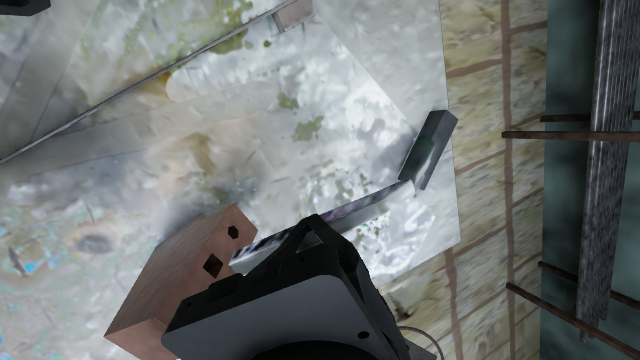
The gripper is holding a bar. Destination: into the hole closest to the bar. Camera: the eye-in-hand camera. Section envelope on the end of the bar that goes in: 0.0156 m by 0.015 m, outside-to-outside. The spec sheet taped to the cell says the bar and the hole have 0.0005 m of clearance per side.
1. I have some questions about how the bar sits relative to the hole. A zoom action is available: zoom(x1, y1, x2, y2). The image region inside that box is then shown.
zoom(180, 230, 310, 360)
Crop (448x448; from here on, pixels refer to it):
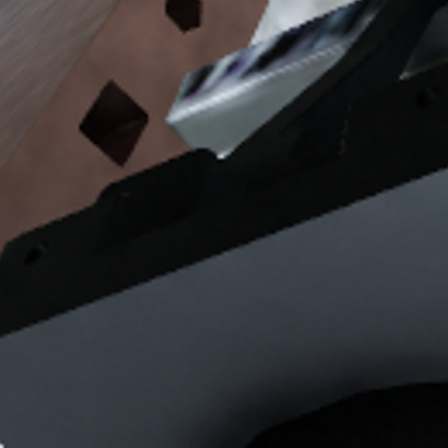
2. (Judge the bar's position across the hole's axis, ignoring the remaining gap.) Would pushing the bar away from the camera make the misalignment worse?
No
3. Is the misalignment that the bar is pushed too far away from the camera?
No
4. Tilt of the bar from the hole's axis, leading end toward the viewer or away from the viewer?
Toward
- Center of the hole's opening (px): [115, 122]
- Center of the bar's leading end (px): [192, 117]
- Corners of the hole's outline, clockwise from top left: [109, 77], [151, 117], [122, 169], [76, 128]
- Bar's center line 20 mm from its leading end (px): [265, 86]
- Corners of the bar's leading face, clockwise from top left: [183, 72], [220, 114], [202, 165], [162, 121]
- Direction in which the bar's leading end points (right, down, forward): [-0.89, 0.42, 0.19]
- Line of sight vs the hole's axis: 42.8°
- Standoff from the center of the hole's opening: 32.2 mm
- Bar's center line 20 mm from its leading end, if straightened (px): [259, 89]
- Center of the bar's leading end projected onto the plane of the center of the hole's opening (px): [94, 159]
